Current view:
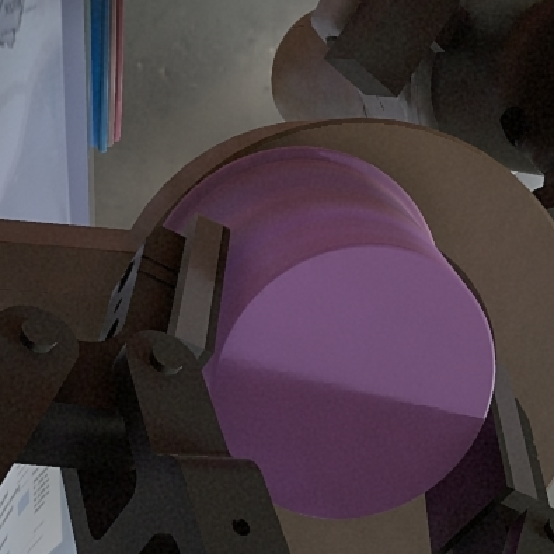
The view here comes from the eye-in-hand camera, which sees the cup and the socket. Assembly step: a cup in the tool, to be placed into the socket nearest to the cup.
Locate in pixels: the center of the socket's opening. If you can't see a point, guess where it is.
(361, 370)
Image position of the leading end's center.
(293, 294)
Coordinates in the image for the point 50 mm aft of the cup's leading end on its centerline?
(351, 378)
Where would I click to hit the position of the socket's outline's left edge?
(218, 378)
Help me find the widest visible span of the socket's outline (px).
287 px
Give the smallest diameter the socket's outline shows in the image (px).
269 px
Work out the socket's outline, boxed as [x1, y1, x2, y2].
[220, 229, 495, 509]
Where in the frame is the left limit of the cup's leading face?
(141, 300)
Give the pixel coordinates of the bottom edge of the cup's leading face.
(289, 432)
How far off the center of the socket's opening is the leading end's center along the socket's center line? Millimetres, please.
7.6 mm
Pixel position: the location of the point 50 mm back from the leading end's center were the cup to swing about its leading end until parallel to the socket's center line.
(349, 340)
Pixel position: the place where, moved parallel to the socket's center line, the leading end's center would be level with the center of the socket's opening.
(287, 289)
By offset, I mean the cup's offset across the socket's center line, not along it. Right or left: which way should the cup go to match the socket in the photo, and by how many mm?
Right, 18.1 mm
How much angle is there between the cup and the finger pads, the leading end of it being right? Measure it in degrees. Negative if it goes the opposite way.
-1
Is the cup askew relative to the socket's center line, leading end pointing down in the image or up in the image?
Up
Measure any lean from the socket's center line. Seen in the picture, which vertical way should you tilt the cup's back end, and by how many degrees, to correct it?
Up, 8°
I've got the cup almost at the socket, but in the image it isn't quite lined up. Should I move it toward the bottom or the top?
bottom
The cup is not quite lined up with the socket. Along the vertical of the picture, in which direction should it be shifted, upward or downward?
Downward
